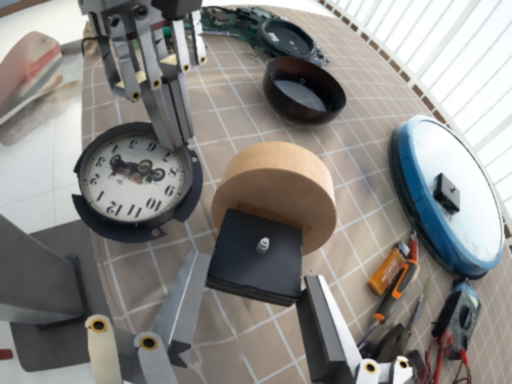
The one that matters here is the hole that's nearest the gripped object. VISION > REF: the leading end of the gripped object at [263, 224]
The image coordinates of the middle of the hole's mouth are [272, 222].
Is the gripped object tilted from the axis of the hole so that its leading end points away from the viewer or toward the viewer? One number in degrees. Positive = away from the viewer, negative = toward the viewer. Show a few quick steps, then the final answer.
Leading end at [263, 224]
50 mm back along its center line: [253, 285]
If it were straight, that would be at [252, 284]
The difference has a component of 1.3 px away from the viewer
At about 0.83 px/mm, that's 1.3 / 0.83 = 1.6 mm
Its back end leans asin(1.6 / 50) = 2° that way, so its leading end points toward the viewer
So: -2
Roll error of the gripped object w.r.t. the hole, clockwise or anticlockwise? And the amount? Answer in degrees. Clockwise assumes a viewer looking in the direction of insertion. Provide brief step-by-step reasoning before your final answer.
Across its leading end, its midline runs from [226, 213] to [298, 234]
Matched to the hole, that would run from [226, 211] to [297, 235]
So it's rolled about 4° anticlockwise
So: 4° anticlockwise
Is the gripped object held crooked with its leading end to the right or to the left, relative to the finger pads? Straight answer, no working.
Right
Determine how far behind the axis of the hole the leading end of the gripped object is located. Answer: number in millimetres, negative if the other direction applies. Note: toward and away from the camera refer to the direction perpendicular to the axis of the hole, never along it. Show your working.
Leading end at [263, 224], hole at [272, 222]
Gap along the axis ≈ 6.9 mm
Pushed straight in, it lands at [264, 217]
Its miss has a component of 3.2 px toward the viewer
Scale that way ≈ 0.95 px/mm
Offset = 3.2 / 0.95 = 3.4 mm
So: -3.4
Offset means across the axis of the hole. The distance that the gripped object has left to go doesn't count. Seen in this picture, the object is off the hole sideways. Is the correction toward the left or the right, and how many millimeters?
Toward the right, 6.8 mm
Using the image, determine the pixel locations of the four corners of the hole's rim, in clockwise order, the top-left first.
[239, 200], [313, 227], [302, 241], [232, 216]
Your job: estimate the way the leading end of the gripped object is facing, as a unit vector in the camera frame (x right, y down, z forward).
[0.14, -0.65, 0.75]
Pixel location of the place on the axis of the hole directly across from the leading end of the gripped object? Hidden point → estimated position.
[271, 228]
